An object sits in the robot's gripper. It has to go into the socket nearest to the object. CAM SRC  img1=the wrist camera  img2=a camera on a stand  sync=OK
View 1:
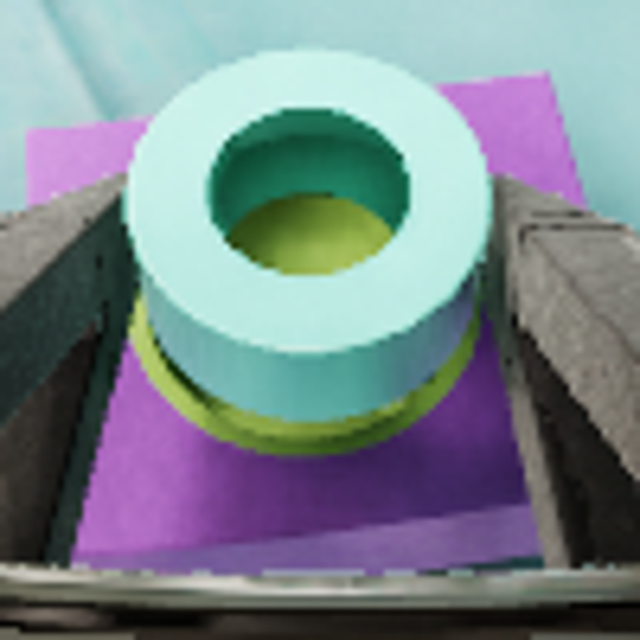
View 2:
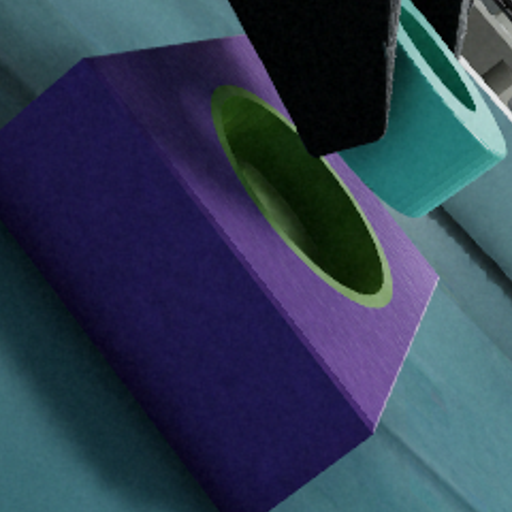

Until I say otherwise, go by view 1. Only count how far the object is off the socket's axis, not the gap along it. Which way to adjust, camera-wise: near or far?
Far.
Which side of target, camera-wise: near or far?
Near.
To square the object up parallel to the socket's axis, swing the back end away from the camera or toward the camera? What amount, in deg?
2.4 deg toward
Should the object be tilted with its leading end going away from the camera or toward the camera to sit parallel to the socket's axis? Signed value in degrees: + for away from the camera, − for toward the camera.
2.4
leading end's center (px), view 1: (309, 270)
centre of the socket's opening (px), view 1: (304, 290)
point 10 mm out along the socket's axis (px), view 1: (302, 256)
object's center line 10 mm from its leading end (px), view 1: (309, 229)
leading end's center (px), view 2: (350, 118)
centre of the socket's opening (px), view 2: (305, 192)
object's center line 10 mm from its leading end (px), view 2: (394, 86)
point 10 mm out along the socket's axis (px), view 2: (346, 158)
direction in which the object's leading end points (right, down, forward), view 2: [-0.78, 0.59, 0.19]
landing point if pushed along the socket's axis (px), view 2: (287, 170)
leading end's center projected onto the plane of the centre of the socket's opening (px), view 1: (312, 322)
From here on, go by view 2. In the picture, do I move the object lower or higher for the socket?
Move it lower in the picture.
